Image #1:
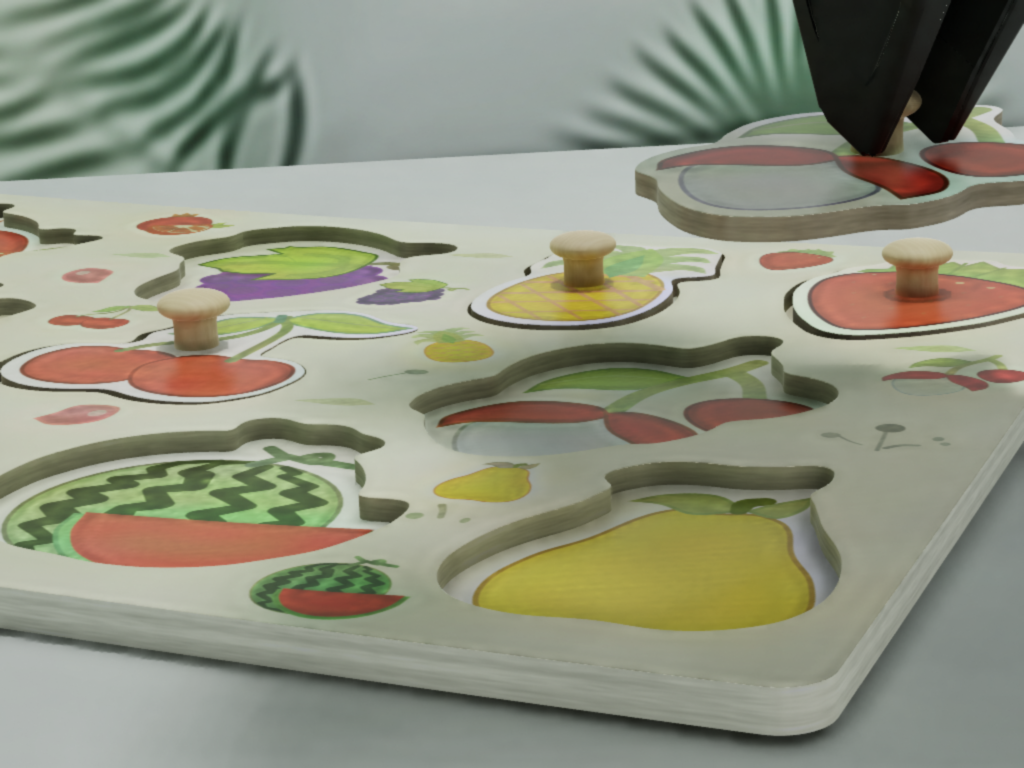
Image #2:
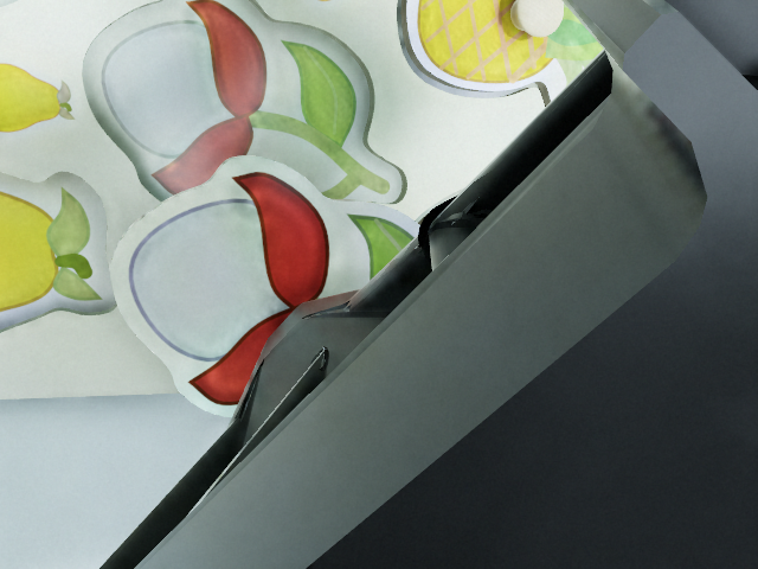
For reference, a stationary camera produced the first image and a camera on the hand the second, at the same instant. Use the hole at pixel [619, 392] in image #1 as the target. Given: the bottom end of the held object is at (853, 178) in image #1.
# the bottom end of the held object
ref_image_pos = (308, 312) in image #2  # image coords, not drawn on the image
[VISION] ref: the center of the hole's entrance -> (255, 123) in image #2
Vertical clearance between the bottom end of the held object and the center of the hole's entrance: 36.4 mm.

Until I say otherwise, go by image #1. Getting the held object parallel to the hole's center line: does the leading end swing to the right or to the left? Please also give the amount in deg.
0 degrees
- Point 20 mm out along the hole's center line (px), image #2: (277, 121)
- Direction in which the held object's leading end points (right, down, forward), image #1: [0.04, 0.94, 0.34]
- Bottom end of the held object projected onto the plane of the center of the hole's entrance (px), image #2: (266, 282)

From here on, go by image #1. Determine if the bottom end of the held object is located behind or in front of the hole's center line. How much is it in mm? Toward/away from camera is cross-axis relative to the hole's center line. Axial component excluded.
7 mm in front

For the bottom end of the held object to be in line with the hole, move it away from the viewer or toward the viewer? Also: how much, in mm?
7 mm away
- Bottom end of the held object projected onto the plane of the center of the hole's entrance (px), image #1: (850, 405)

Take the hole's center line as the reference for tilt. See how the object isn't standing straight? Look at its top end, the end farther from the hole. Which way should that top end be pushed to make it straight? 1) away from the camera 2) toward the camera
1

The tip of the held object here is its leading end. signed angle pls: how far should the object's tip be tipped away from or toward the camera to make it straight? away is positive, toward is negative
-5°
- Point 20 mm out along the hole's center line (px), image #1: (616, 273)

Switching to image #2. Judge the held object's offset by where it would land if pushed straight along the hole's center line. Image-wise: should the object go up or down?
Up

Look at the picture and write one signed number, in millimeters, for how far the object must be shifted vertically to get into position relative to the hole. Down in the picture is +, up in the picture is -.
-38 mm
